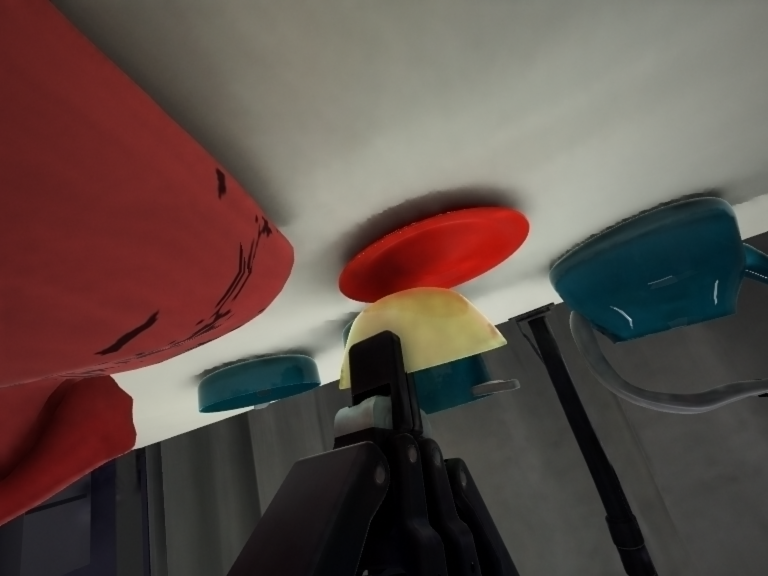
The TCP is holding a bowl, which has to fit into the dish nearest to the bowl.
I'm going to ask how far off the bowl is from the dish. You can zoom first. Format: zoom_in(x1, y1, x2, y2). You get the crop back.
zoom_in(260, 130, 640, 510)
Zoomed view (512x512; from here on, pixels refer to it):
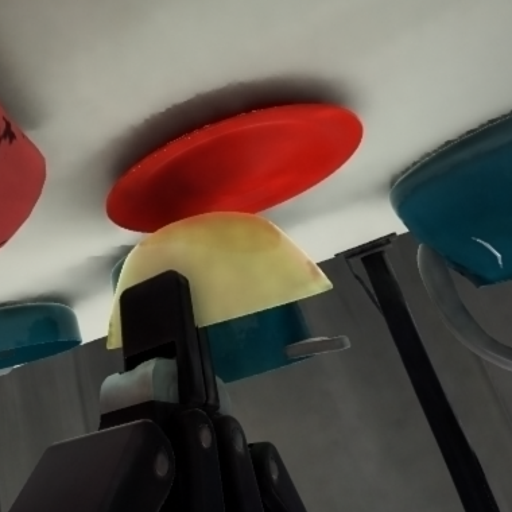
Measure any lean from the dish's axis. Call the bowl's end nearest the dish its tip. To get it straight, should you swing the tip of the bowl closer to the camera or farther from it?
farther
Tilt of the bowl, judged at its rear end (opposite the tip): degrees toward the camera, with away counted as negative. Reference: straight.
-6.3°
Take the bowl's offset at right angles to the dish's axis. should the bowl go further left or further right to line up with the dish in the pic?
further right
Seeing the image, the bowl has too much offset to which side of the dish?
The left
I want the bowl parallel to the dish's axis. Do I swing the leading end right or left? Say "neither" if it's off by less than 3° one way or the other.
neither
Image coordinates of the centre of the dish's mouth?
[230, 183]
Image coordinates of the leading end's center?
[191, 224]
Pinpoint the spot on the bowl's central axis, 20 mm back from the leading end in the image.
[205, 275]
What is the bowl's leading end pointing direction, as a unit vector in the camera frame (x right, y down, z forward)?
[-0.26, -0.94, 0.22]
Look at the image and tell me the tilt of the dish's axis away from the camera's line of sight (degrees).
70.0
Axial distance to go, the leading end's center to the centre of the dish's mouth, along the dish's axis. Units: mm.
11.3 mm
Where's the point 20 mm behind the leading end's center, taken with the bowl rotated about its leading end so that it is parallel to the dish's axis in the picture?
[206, 274]
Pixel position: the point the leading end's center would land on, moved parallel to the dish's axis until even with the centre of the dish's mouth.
[182, 197]
